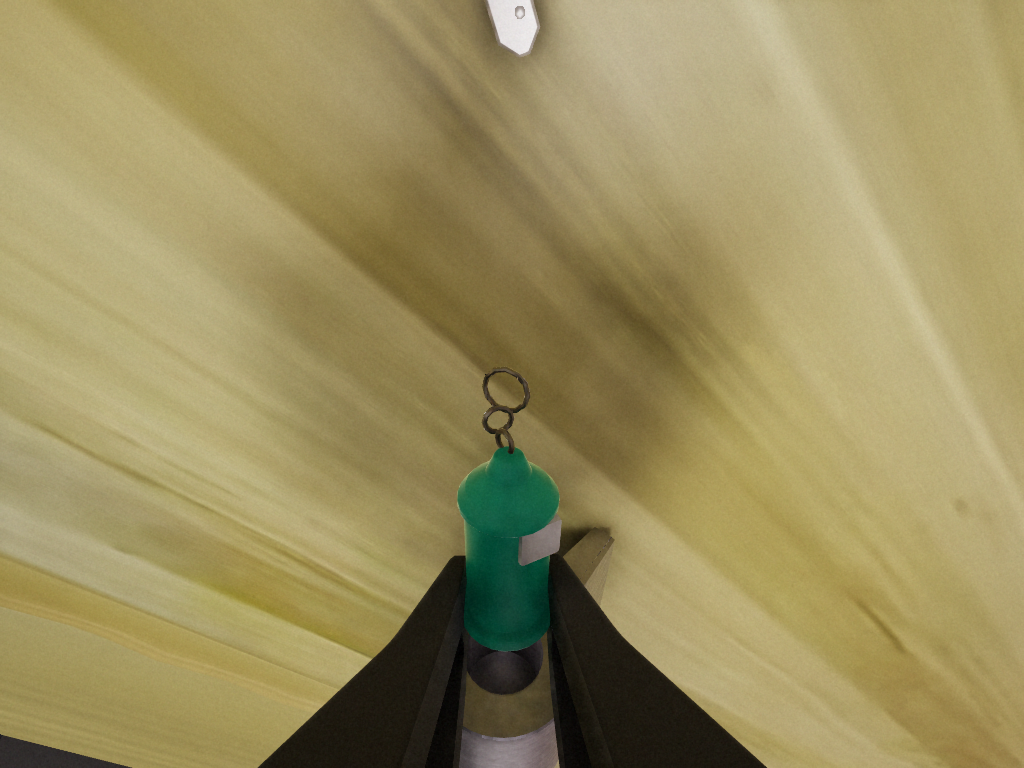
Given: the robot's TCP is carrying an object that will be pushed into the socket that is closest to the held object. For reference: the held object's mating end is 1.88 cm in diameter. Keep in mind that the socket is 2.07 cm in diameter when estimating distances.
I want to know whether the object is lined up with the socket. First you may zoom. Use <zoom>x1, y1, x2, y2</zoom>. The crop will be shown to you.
<zoom>220, 178, 810, 768</zoom>
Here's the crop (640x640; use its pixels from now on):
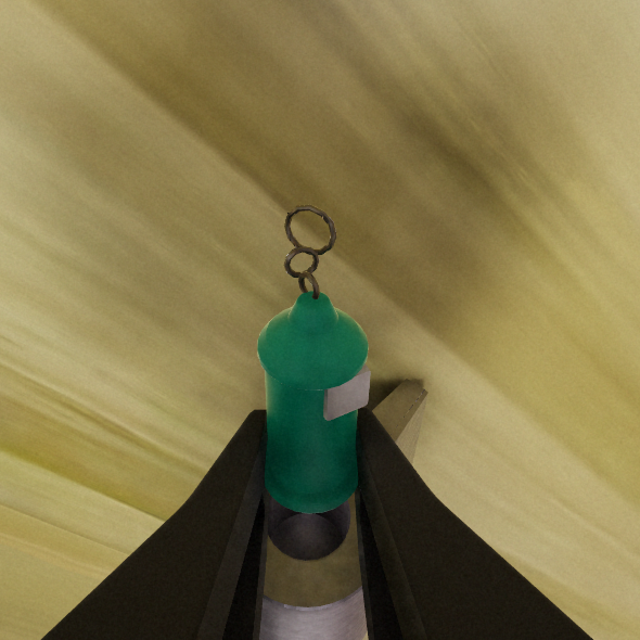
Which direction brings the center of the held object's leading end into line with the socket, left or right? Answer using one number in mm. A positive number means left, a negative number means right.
1
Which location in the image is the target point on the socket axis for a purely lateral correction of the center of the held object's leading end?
[309, 425]
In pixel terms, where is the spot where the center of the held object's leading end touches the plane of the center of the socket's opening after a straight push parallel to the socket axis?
[308, 553]
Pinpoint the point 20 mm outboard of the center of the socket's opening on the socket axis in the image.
[308, 467]
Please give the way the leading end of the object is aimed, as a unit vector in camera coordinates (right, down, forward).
[-0.01, 0.87, 0.49]
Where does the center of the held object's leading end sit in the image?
[311, 467]
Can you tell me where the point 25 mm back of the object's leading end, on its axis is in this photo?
[312, 369]
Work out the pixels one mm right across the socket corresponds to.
4.2
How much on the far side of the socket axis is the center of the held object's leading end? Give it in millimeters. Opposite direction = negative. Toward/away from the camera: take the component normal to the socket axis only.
-9
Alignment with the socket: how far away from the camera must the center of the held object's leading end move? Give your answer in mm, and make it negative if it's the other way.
9
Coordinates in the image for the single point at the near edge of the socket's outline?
[306, 560]
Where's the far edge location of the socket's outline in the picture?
[308, 472]
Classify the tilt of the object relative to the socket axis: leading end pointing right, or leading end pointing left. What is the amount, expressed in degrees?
Right, 1 deg
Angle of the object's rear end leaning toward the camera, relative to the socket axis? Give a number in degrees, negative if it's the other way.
-6
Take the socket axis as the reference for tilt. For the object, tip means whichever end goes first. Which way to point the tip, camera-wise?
Away from the camera.
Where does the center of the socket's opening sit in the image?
[307, 513]
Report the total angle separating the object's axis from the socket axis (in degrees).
6 deg
